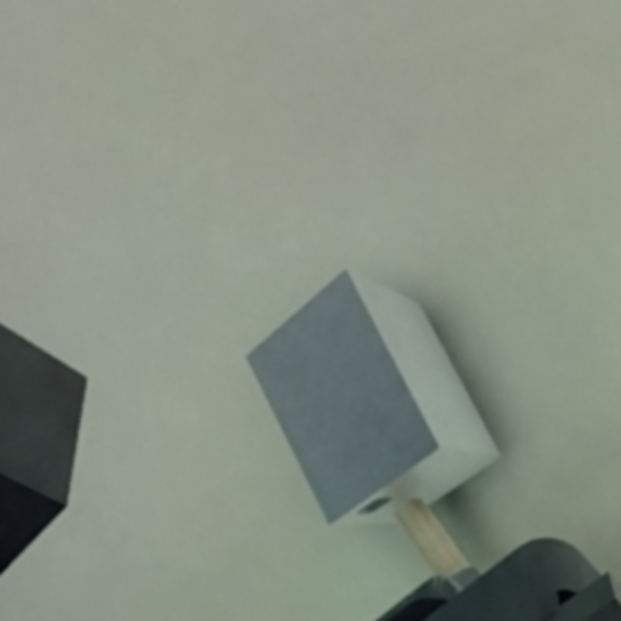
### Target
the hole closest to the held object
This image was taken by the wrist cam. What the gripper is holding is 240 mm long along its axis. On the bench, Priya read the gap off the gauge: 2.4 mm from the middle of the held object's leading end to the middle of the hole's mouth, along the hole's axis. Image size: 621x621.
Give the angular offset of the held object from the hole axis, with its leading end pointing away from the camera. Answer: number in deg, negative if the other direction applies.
+1
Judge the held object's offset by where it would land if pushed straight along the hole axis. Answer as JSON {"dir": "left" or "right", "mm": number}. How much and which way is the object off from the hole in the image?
{"dir": "right", "mm": 7}
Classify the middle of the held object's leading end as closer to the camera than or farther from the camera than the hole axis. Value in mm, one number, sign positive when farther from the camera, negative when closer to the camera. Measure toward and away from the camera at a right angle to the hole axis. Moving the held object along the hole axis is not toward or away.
+5
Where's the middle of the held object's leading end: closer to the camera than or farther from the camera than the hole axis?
Farther
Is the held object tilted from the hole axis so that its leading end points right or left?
Left
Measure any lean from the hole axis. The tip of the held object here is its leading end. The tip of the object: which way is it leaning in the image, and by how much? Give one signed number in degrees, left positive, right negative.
8°
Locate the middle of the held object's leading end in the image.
(406, 506)
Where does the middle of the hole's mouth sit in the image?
(374, 505)
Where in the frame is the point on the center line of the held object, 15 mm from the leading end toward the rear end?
(439, 553)
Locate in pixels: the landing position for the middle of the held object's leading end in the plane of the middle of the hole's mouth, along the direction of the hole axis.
(402, 498)
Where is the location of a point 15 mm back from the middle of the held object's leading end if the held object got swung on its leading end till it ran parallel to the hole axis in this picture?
(432, 558)
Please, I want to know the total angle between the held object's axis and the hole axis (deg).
8
